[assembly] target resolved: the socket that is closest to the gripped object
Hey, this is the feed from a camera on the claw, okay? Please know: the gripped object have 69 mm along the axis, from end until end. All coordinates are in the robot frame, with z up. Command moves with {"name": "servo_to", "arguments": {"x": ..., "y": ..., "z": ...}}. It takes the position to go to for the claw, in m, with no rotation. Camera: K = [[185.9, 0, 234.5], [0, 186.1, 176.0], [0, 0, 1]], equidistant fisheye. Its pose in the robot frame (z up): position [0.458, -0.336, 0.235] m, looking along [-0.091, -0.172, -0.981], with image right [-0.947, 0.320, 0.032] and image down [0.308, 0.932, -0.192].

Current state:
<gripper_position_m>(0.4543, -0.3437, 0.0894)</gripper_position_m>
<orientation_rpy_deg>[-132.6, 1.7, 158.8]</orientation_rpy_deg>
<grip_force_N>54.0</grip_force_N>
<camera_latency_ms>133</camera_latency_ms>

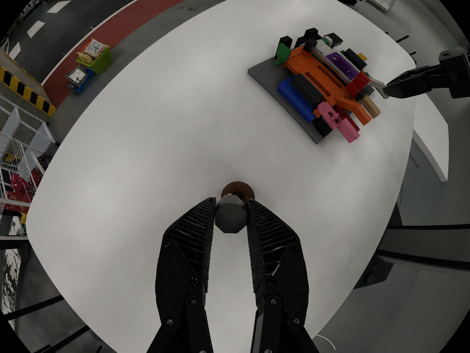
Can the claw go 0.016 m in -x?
{"name": "servo_to", "arguments": {"x": 0.4383, "y": -0.3437, "z": 0.0894}}
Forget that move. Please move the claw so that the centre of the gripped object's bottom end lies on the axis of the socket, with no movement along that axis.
{"name": "servo_to", "arguments": {"x": 0.4454, "y": -0.3395, "z": 0.0894}}
